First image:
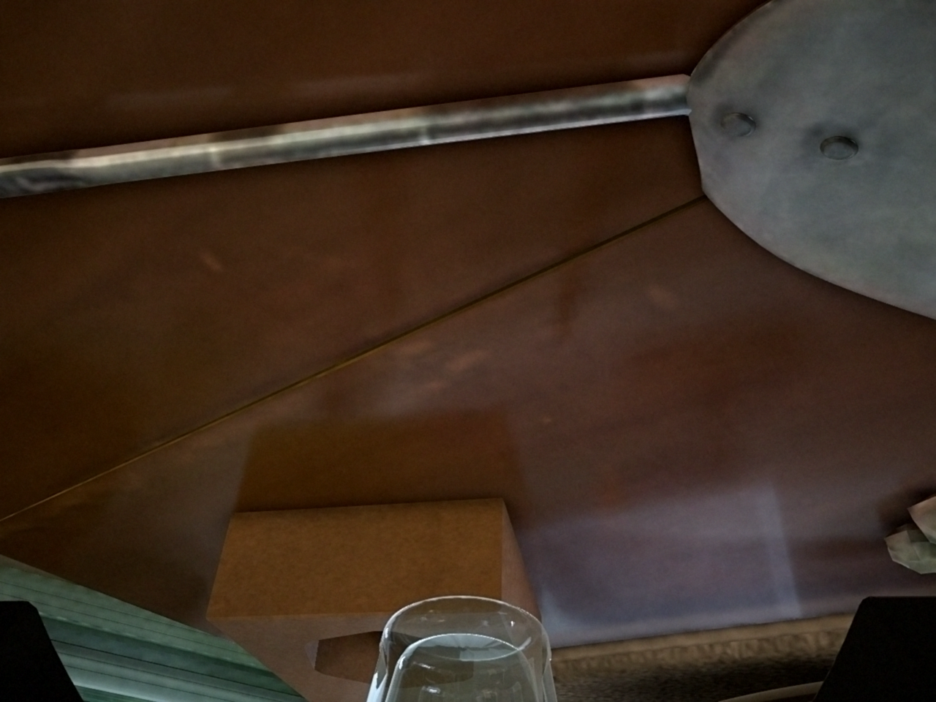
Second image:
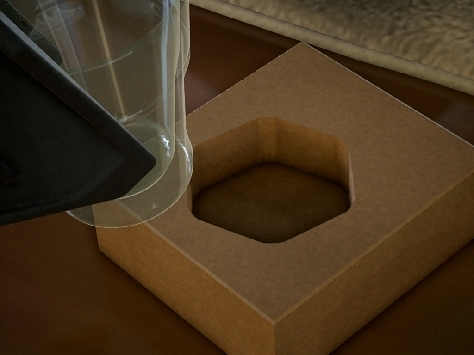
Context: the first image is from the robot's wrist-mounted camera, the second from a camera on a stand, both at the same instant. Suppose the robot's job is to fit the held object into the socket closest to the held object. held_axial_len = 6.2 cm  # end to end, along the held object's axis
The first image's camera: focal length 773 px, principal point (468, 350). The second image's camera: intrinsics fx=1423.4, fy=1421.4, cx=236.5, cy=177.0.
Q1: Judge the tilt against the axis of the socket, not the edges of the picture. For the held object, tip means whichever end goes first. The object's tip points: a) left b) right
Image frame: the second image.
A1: b
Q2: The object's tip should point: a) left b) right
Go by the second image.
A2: a
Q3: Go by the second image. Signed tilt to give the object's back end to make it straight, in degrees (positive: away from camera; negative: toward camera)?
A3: +3.0°
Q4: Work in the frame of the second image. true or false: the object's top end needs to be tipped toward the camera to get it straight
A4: false
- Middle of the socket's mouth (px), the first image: (391, 662)
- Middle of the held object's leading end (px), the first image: (466, 631)
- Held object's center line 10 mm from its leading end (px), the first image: (464, 677)
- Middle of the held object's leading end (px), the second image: (124, 177)
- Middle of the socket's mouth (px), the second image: (269, 177)
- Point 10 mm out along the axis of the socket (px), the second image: (268, 148)
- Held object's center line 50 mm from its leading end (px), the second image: (80, 31)
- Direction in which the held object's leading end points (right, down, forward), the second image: [0.14, 0.67, 0.73]
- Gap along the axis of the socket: 2.3 mm
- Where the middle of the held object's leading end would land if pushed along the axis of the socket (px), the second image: (125, 183)
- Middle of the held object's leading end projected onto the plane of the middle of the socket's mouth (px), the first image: (466, 621)
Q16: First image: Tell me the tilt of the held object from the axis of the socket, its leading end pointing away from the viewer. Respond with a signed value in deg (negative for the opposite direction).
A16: 6.3
